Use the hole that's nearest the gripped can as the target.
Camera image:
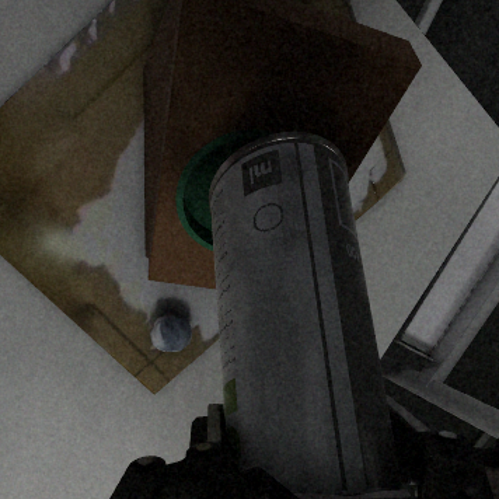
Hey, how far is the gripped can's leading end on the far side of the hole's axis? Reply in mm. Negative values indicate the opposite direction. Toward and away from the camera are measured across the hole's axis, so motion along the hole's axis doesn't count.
-13.1
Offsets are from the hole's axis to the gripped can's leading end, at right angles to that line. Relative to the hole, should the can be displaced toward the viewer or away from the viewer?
Away from the viewer
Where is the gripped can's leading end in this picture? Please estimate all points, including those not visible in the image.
(276, 195)
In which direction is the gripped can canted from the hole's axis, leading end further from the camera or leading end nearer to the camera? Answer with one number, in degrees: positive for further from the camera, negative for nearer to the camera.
-10
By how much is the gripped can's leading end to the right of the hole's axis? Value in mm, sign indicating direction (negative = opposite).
16.5
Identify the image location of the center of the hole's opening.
(244, 203)
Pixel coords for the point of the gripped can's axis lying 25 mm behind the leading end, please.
(281, 239)
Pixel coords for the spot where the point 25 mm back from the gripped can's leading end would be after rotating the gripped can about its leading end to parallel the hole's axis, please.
(282, 232)
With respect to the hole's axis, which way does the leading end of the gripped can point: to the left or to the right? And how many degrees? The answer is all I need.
2° right
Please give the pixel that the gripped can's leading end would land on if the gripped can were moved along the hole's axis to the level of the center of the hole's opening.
(272, 173)
